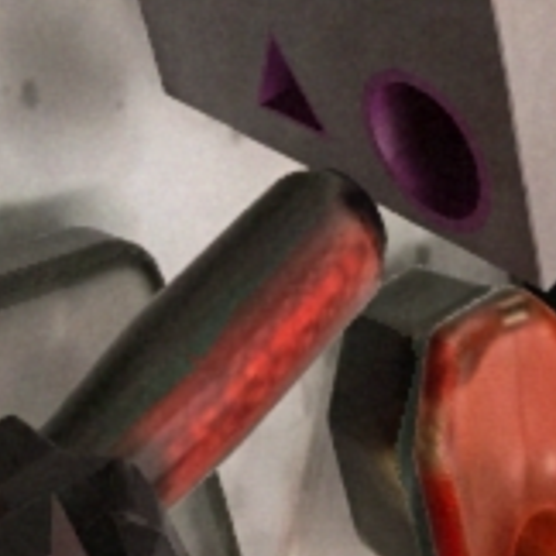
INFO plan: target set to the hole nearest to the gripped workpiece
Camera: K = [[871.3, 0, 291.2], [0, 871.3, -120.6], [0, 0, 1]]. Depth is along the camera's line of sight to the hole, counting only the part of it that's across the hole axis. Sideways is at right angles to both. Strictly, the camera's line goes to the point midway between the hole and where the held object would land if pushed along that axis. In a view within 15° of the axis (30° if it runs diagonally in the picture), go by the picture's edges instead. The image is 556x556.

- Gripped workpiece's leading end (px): (350,207)
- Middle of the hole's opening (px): (423,150)
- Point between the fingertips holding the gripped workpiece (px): (24,514)
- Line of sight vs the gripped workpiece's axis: 61°
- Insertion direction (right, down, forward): [0.76, -0.32, 0.57]
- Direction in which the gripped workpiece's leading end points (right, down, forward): [0.64, -0.43, 0.64]
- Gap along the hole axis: 21.7 mm
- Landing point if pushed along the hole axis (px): (419,156)
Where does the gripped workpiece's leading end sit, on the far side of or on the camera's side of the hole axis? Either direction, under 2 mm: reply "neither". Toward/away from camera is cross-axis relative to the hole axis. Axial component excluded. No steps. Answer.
Far side
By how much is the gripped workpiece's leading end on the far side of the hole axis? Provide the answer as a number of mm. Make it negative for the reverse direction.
3.0
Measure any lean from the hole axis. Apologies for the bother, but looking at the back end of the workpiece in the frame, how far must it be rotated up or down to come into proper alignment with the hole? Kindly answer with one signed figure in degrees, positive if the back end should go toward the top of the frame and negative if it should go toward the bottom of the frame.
+10°
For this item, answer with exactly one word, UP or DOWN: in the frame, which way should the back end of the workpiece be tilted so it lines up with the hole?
UP
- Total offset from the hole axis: 3.0 mm
